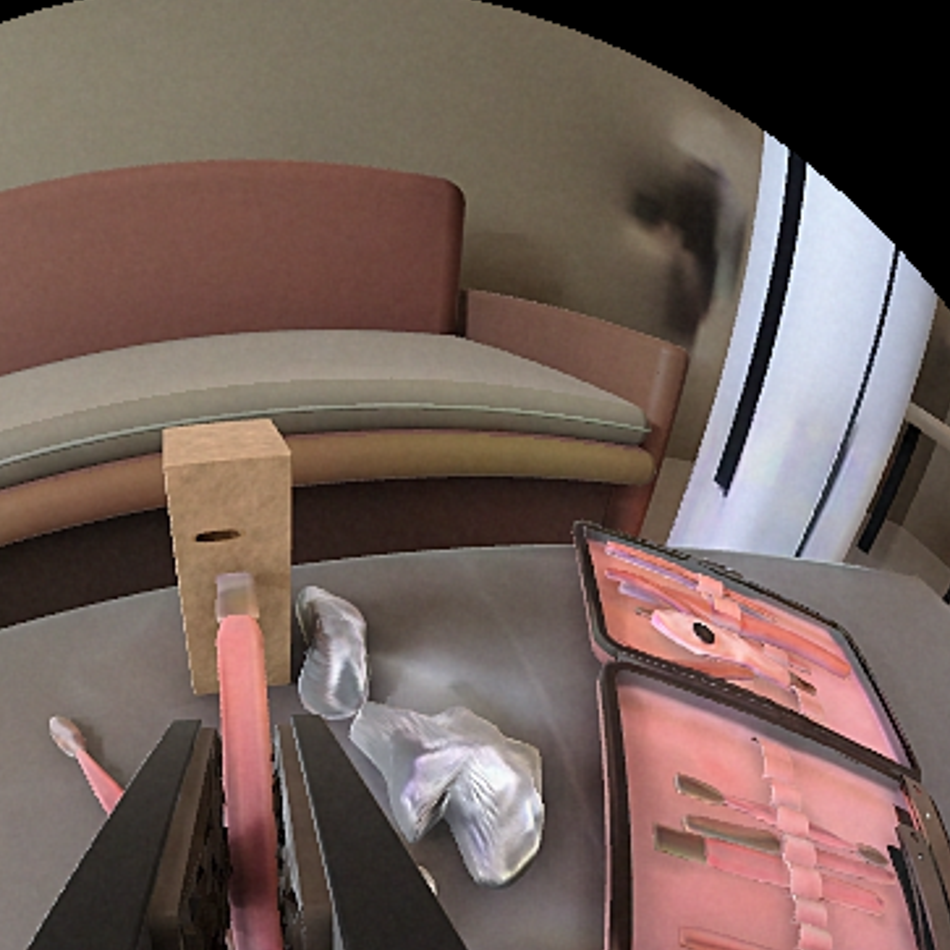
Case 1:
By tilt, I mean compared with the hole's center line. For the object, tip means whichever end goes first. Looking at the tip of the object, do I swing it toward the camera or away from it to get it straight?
Away

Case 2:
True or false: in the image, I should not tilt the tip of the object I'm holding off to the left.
False

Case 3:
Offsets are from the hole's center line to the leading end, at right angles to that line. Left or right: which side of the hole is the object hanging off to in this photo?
right

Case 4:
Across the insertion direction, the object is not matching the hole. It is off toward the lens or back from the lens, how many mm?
Back from the lens, 9.3 mm.
